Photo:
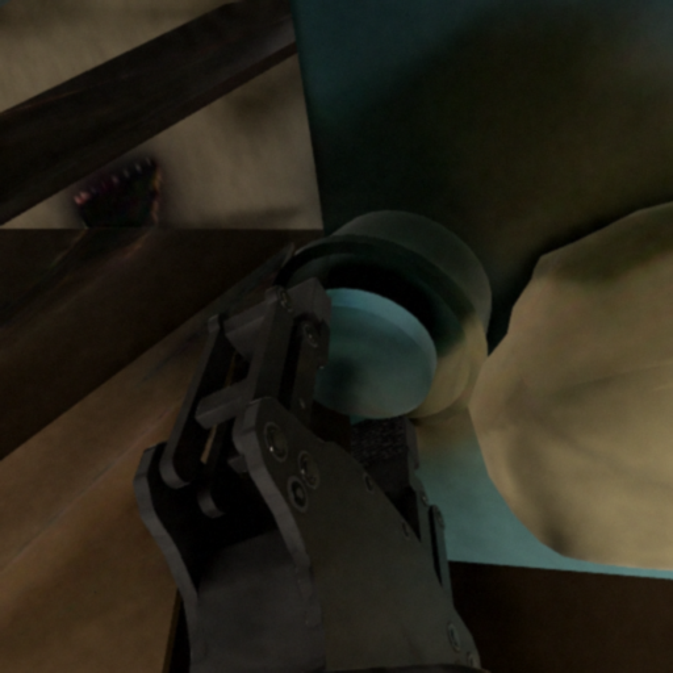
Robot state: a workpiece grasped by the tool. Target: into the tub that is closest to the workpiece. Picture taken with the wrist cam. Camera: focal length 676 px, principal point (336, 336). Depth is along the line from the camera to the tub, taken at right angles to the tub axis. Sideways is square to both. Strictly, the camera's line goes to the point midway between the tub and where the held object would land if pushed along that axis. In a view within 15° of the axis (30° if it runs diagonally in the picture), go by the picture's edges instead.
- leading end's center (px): (362, 343)
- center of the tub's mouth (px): (370, 342)
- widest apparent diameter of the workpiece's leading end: 150 px
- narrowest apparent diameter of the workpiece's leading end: 101 px
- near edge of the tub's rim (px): (414, 275)
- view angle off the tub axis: 46°
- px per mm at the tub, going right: 3.2
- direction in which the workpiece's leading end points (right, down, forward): [0.30, -0.68, 0.67]
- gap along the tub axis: 13 mm
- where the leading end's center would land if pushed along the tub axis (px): (379, 317)
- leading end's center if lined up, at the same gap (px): (353, 368)
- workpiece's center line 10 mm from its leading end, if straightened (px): (348, 365)
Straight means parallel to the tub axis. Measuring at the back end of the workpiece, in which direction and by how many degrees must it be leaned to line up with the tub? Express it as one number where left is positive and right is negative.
+8°
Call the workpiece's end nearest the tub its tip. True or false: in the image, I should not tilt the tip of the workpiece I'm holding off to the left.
True
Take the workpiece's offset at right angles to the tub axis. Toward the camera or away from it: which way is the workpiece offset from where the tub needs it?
Toward
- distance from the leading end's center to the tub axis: 11 mm
